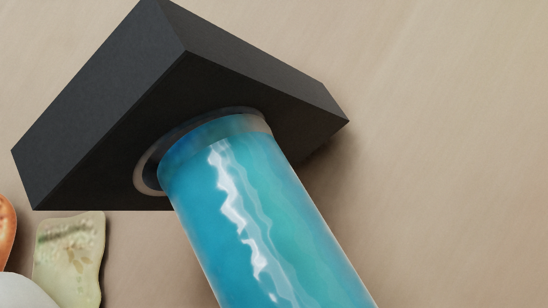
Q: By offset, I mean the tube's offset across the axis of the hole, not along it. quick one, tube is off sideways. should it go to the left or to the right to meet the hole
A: to the left

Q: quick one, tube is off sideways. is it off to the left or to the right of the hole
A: to the right
